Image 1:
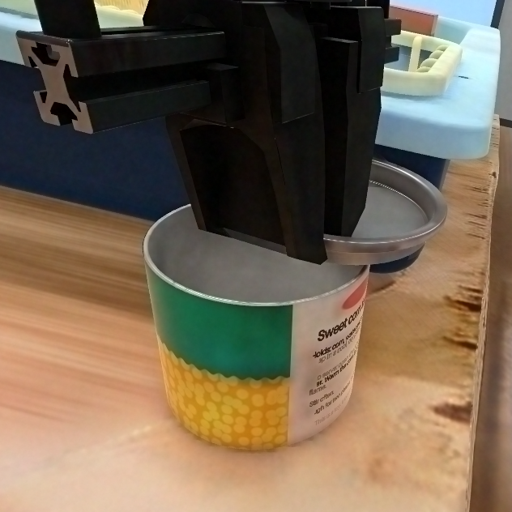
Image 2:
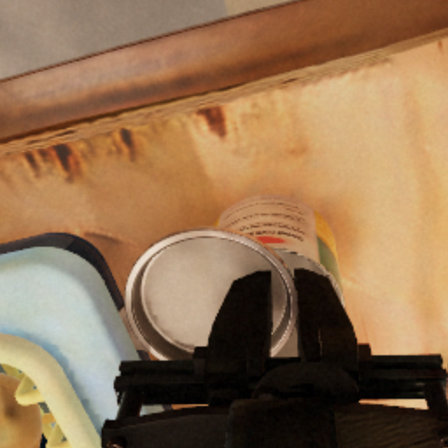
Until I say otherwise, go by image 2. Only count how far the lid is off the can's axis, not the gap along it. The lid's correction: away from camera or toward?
Away from the camera.
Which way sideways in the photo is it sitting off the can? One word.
left
